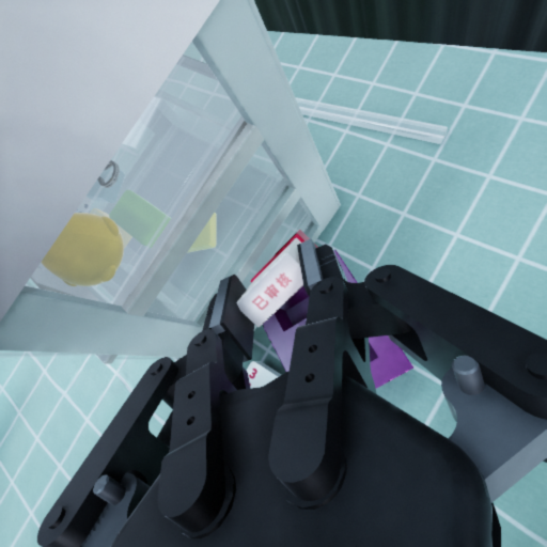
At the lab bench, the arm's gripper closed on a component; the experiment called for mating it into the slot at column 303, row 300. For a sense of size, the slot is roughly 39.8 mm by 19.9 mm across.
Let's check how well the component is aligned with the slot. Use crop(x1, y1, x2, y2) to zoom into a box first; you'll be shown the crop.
crop(170, 130, 410, 370)
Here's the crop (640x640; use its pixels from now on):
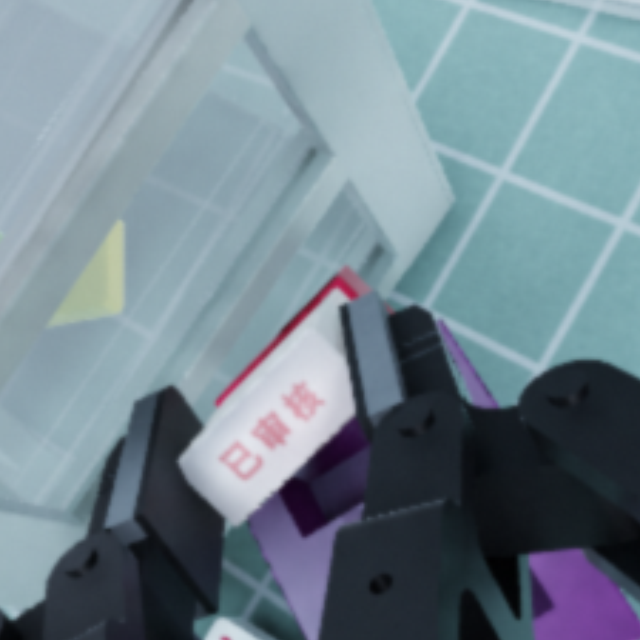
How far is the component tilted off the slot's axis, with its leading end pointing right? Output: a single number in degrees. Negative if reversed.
-10
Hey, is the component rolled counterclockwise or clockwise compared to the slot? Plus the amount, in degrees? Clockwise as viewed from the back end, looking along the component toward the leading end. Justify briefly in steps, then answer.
Across its leading end, its midline runs from (288, 323) to (343, 377)
Matched to the slot, that would run from (293, 318) to (338, 382)
So it's rolled about 11° counterclockwise
So: counterclockwise, 11 degrees
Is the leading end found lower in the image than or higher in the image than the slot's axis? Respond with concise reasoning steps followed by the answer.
Leading end at (315, 350), slot at (356, 455)
Gap along the axis ≈ 8.4 mm
Pushed straight in, it lands at (327, 360)
Its miss has a component of 97.5 px up in the image
Scale that way ≈ 4.26 px/mm
Offset = 97.5 / 4.26 = 22.9 mm
So: higher
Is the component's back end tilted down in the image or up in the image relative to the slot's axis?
down
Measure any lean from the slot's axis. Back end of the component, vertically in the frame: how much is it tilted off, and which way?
28°, down
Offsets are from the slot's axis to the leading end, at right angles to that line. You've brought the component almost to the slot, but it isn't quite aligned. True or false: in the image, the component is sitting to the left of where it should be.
True
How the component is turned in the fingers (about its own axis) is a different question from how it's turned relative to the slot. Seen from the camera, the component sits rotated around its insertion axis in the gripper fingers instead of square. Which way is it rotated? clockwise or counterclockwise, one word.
counterclockwise
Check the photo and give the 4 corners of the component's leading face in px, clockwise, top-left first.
(346, 263), (403, 319), (286, 433), (232, 380)
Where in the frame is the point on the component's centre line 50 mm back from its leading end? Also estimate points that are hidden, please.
(284, 408)
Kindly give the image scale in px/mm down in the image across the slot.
4.4
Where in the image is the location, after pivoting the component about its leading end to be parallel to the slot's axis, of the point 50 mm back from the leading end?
(226, 273)
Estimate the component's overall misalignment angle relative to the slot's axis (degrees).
30 degrees
